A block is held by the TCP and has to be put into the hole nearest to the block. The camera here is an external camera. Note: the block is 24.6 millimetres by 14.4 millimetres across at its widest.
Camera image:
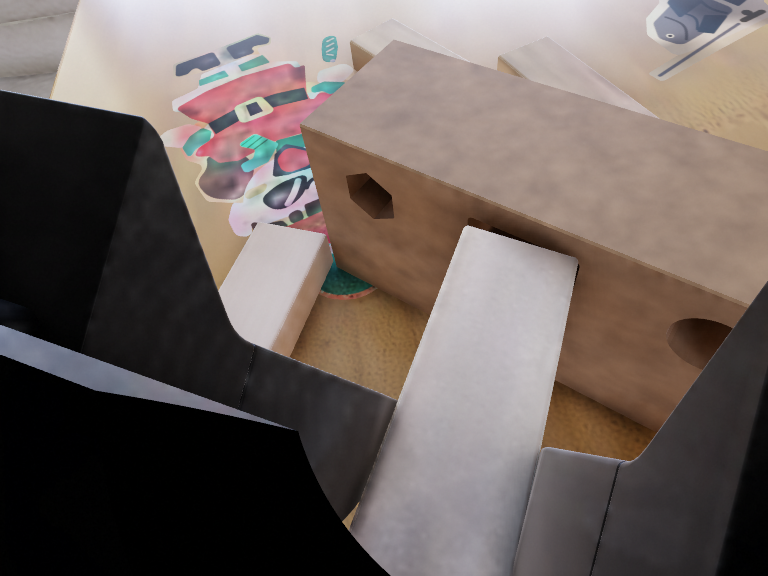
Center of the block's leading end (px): (513, 262)
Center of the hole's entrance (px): (518, 262)
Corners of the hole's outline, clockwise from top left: (467, 215), (580, 263), (567, 308), (466, 261)
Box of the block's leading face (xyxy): [454, 223, 580, 299]
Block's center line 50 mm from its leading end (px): (451, 475)
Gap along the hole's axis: 4.4 mm
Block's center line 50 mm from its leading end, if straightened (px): (381, 449)
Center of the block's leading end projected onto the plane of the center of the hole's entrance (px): (522, 249)
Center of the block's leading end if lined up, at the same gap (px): (509, 275)
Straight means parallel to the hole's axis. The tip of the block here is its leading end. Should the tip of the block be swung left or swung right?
It should be swung right.
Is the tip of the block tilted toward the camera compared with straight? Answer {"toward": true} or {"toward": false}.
{"toward": false}
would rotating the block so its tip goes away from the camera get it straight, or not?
no
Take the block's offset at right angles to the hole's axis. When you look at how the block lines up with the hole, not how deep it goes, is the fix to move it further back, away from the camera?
Yes
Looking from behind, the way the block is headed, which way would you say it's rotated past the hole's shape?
Clockwise.
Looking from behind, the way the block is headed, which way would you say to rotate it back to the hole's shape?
Counterclockwise.
